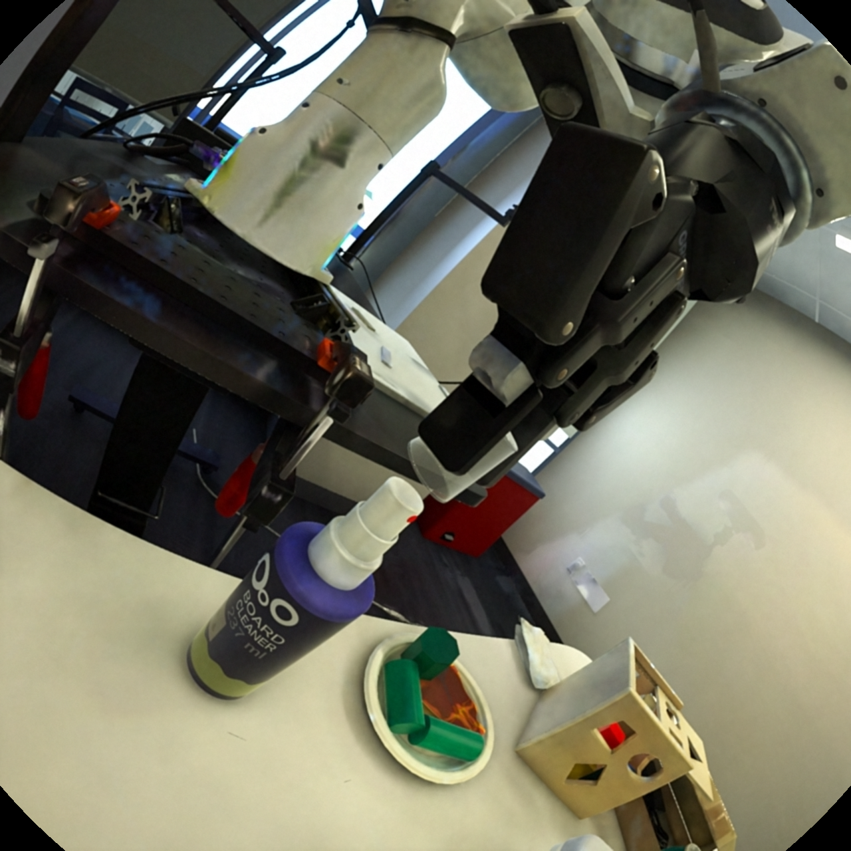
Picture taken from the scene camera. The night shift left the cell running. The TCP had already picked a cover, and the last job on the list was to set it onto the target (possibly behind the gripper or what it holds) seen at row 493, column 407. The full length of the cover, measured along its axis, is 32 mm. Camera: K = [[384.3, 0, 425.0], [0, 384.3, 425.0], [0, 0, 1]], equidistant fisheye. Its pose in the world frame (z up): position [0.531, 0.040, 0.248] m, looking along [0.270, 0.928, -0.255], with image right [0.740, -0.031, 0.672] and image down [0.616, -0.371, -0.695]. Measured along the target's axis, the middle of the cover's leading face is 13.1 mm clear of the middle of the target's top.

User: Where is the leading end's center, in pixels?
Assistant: [428, 471]

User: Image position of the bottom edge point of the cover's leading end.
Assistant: [447, 501]

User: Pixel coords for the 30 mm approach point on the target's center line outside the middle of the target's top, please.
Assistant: [462, 438]

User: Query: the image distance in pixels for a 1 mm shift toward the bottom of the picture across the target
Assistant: 2.6

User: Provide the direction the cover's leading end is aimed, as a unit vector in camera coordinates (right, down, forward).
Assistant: [-0.82, 0.51, 0.27]

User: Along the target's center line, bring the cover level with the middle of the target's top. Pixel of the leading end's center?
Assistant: [405, 494]

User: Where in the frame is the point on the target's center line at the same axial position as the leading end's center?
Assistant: [430, 470]

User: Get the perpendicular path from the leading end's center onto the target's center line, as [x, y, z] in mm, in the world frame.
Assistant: [0.9, 1.6, 0.0]

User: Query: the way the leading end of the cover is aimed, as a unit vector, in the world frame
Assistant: [-0.21, 0.09, -0.97]

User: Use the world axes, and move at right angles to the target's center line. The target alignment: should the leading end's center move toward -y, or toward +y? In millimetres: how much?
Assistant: 2 mm +y

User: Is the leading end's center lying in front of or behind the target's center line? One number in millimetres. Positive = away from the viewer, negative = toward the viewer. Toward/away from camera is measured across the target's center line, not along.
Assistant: -2

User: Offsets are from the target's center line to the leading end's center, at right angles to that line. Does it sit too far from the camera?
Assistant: No.

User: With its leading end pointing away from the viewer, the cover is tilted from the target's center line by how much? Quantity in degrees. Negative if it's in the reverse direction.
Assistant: 0.0

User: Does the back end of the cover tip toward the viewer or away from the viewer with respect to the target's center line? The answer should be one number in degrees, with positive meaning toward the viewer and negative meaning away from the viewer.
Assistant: 0.0

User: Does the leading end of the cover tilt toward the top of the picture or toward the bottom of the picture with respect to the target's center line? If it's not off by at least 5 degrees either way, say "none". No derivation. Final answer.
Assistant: up

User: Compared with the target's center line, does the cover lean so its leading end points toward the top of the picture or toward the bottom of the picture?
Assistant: up
